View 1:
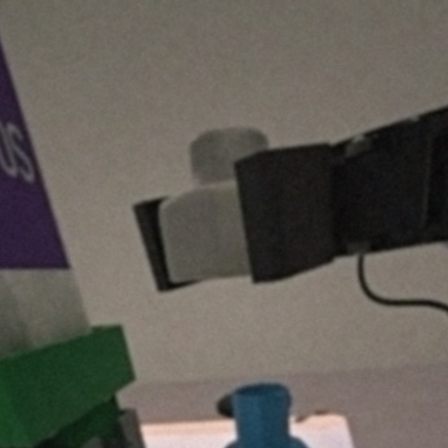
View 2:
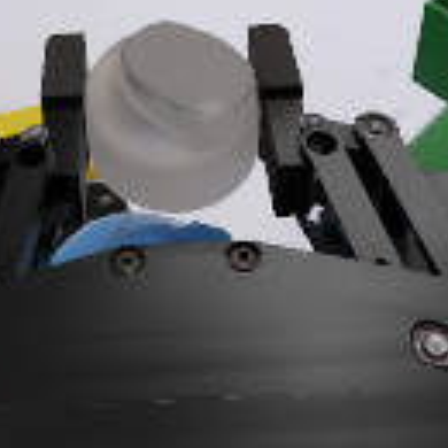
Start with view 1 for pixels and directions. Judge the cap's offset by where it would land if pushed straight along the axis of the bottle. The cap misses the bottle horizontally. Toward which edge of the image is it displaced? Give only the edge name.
left

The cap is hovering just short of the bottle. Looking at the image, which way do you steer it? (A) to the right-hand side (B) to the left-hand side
A

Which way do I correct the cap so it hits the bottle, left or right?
right

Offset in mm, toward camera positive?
8.7 mm
